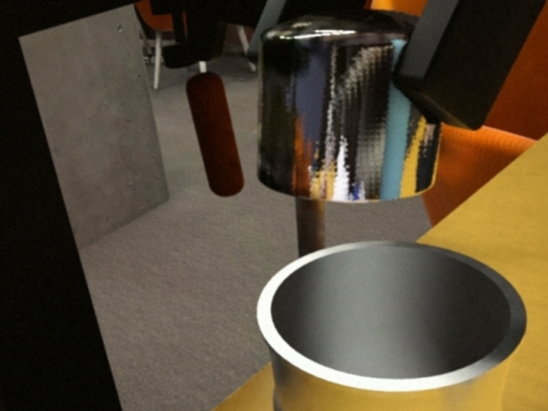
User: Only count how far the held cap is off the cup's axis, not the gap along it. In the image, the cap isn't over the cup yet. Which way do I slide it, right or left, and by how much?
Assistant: Right, 8.9 mm

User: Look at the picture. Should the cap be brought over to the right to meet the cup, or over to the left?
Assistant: right

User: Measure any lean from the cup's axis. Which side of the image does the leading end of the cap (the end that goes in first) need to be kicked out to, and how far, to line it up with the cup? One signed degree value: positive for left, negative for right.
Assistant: -5°

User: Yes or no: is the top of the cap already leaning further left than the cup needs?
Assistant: no

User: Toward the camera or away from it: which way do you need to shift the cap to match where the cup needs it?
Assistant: Toward

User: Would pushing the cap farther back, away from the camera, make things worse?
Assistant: Yes

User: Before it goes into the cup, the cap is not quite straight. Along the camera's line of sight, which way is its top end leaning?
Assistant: Away from the camera

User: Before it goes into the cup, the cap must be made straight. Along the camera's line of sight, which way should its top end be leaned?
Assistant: Toward the camera

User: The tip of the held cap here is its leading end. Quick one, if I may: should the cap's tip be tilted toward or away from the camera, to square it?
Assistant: Away
